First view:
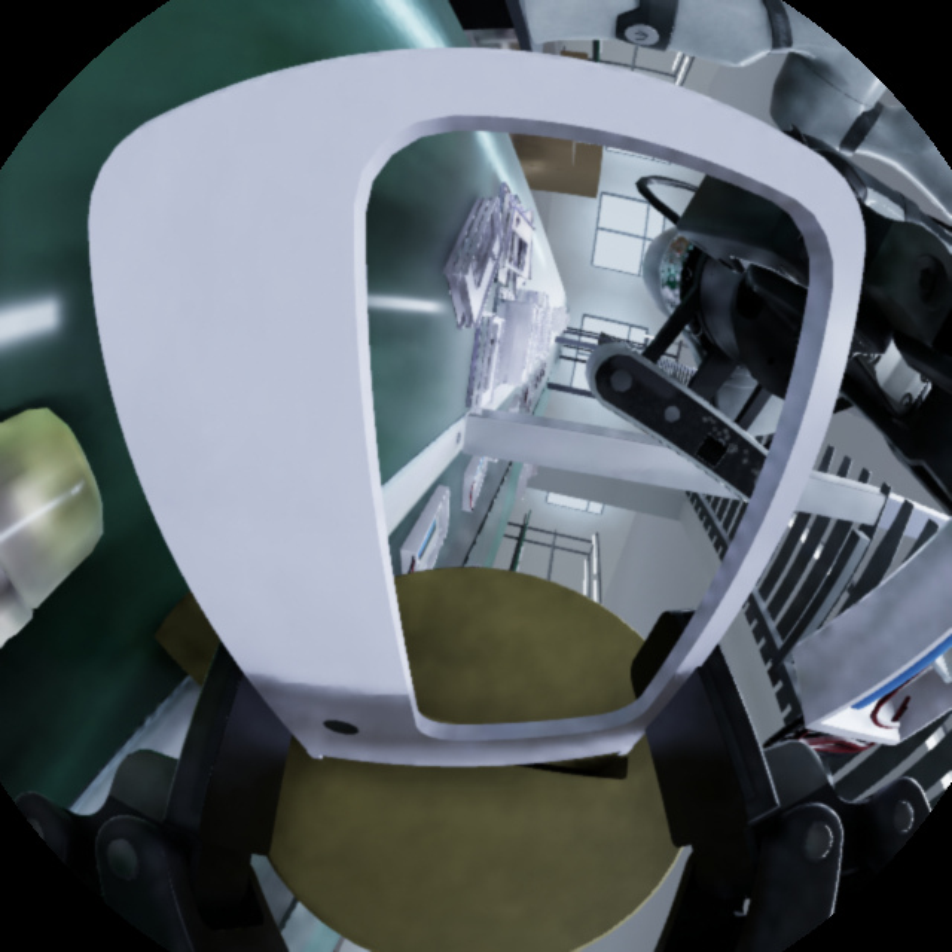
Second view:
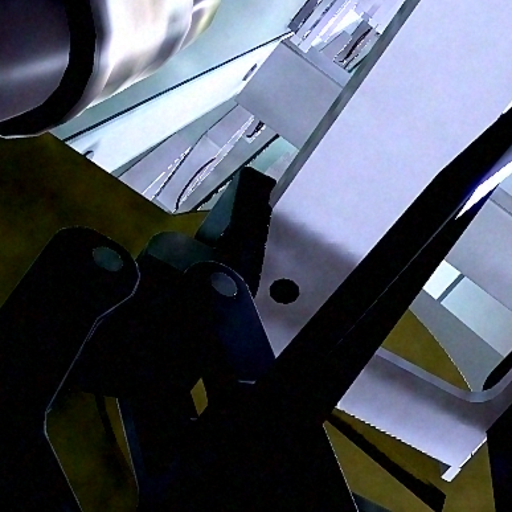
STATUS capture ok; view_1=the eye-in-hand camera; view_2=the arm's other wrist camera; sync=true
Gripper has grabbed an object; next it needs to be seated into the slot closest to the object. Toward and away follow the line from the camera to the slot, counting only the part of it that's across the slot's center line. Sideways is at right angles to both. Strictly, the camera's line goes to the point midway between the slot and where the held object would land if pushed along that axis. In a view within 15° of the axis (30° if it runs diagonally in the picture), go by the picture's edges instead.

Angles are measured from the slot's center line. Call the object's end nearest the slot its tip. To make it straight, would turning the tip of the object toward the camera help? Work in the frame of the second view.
No
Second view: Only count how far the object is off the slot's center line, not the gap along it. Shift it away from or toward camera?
Away
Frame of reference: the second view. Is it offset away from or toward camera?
Toward
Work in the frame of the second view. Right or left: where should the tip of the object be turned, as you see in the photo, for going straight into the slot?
left
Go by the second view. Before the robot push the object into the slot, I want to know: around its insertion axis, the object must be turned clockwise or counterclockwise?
Clockwise
